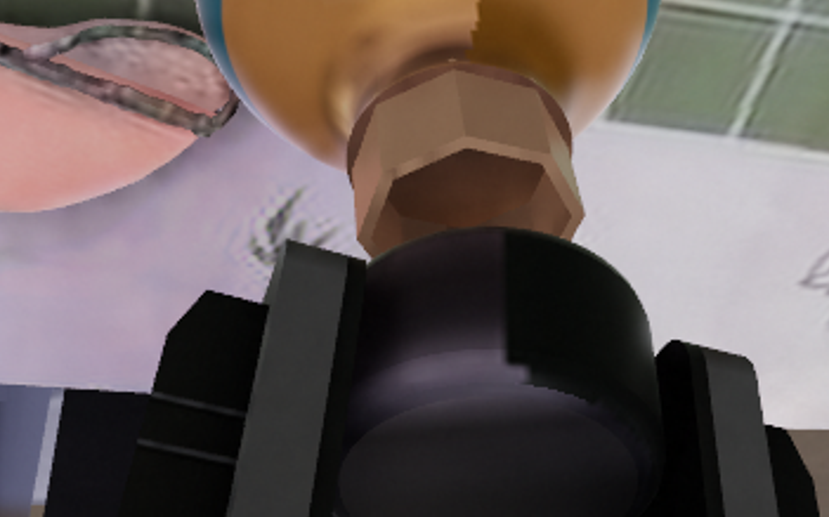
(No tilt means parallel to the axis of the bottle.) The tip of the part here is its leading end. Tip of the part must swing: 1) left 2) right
1
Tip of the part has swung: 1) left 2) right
2
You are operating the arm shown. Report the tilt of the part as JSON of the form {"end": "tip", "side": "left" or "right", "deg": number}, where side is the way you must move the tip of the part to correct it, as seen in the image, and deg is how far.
{"end": "tip", "side": "left", "deg": 6.3}
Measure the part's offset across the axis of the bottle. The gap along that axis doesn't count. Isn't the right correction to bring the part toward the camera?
No
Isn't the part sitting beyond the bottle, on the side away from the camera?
No
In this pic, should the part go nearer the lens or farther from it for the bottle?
Farther
